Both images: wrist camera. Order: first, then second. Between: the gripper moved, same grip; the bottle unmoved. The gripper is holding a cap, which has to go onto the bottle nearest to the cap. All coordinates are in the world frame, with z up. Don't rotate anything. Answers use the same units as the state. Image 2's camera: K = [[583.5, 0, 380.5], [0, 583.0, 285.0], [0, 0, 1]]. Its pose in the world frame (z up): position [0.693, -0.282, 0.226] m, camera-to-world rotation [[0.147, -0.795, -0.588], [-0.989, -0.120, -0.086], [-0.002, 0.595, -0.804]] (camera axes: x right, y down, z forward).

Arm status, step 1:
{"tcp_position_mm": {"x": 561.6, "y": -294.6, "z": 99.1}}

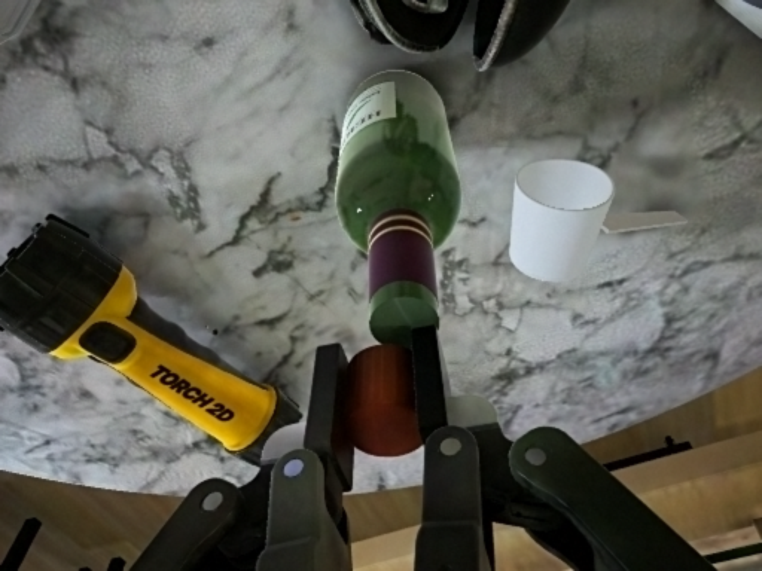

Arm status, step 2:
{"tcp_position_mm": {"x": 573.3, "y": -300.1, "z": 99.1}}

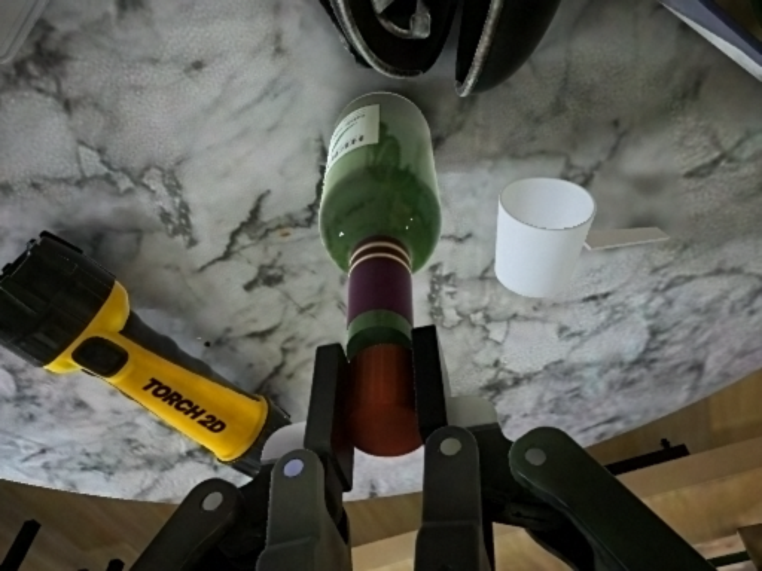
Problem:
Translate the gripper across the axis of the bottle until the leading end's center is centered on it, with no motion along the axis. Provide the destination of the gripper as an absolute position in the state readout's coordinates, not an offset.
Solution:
{"x": 575.8, "y": -297.7, "z": 99.1}

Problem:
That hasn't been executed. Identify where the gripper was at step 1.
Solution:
{"x": 561.6, "y": -294.6, "z": 99.1}
